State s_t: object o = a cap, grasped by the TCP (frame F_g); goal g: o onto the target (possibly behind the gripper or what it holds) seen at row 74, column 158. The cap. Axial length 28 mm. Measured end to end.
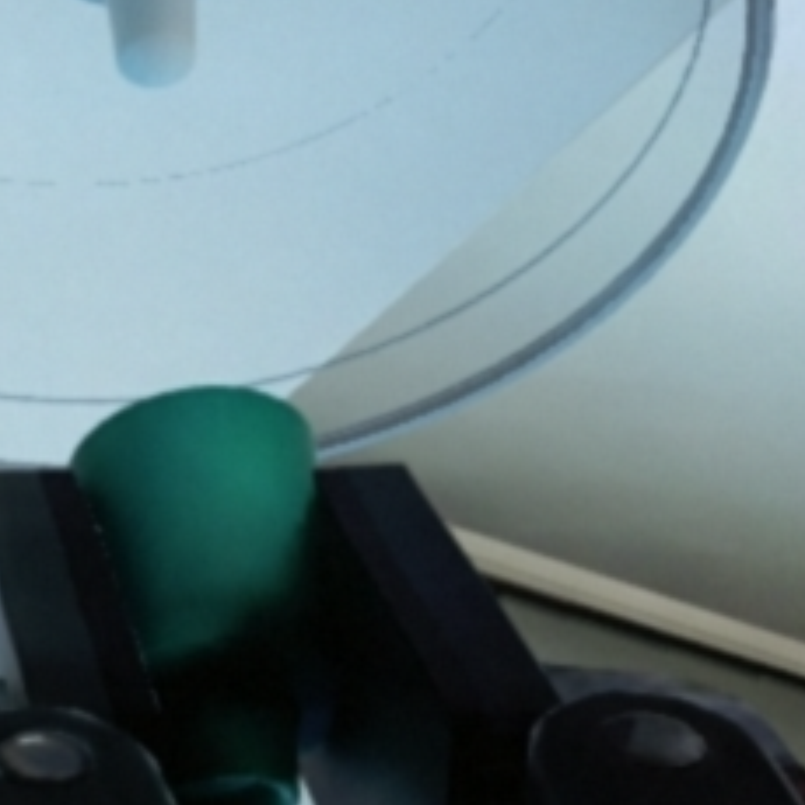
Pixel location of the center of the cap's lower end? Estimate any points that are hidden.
[187, 454]
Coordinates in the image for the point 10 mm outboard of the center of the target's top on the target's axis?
[168, 174]
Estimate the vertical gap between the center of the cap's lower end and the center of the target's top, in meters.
0.0298 m
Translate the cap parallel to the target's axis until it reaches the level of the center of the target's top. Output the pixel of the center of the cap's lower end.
[156, 139]
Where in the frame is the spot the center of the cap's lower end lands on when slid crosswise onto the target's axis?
[190, 393]
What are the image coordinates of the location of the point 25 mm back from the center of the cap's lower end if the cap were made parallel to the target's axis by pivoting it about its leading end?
[218, 773]
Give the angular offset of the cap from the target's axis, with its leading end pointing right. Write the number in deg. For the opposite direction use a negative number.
0.1
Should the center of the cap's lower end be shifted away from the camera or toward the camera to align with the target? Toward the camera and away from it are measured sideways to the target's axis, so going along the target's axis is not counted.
Toward
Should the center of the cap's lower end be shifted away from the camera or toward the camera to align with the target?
Toward
